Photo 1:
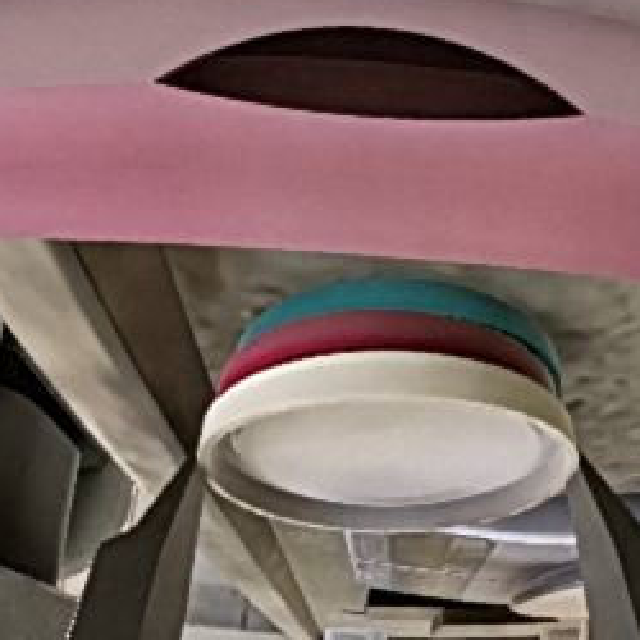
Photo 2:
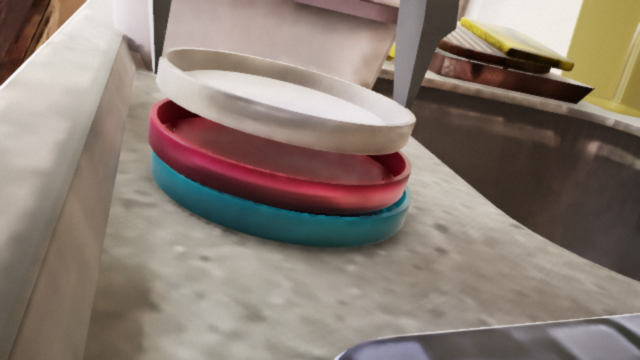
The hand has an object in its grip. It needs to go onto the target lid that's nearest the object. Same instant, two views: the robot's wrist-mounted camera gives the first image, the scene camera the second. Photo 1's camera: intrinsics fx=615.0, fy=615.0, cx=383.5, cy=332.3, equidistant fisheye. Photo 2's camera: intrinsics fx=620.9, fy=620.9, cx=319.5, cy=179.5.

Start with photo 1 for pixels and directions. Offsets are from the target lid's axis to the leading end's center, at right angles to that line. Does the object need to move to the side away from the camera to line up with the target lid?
Yes
